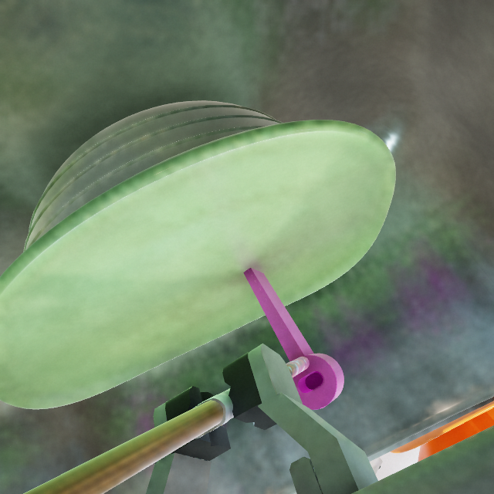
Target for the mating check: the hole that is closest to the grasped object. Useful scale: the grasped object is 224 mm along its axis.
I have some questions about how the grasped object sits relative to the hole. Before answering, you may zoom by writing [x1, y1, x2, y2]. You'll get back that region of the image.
[260, 290, 360, 390]
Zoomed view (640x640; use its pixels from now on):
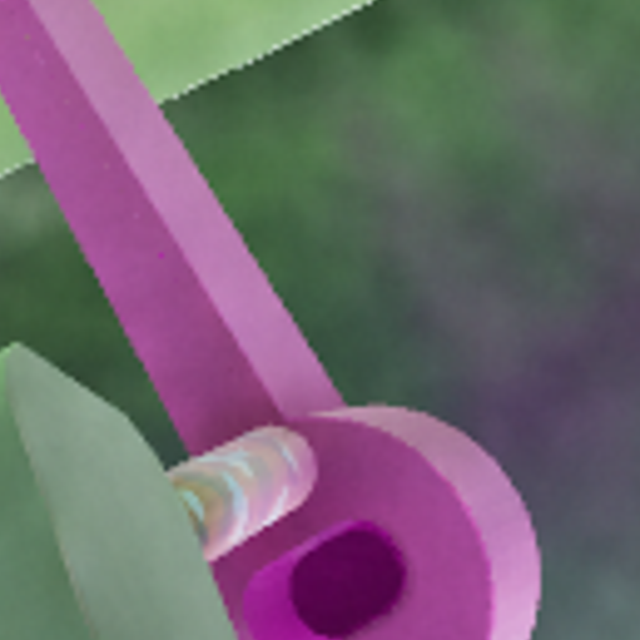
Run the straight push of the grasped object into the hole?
No. Swing the grasped object's rear end 2° left and 3° up in the image, pivoting on its leading end. Shift the grasped object 6.2 mm right and 8.2 mm down in the image. Then guide it straight in.
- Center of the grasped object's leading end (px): (244, 487)
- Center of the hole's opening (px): (323, 590)
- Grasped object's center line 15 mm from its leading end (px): (202, 510)
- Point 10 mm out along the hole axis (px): (294, 602)
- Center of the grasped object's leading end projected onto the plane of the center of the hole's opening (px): (248, 486)
